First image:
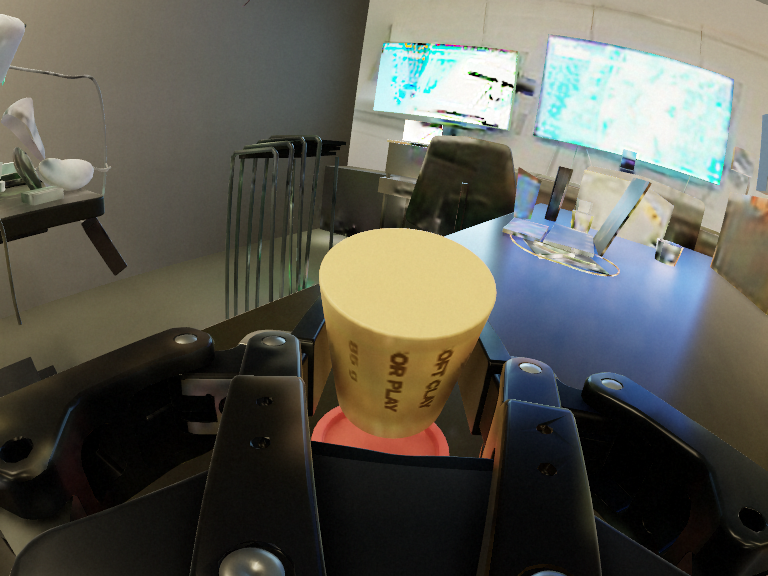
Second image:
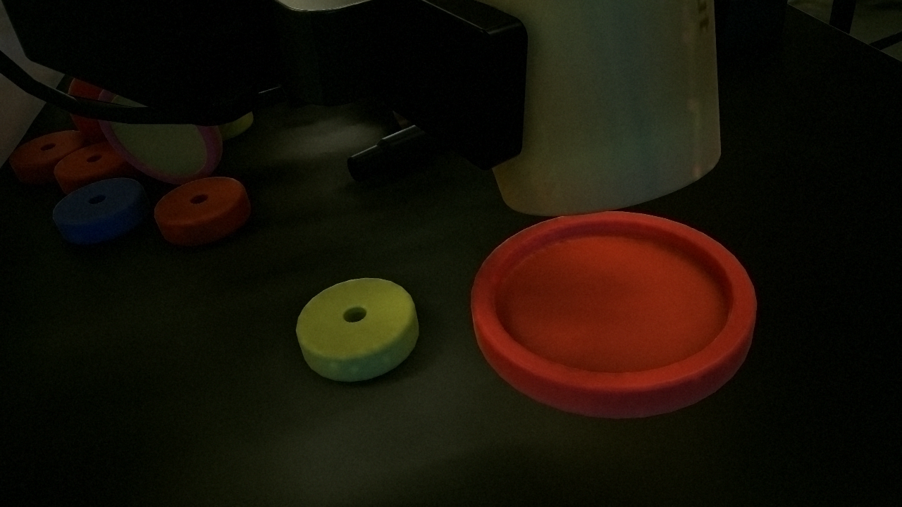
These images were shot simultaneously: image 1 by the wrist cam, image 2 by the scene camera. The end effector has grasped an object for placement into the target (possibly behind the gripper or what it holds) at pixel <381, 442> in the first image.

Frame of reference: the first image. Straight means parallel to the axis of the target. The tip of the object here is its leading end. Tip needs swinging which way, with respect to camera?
Toward the camera.
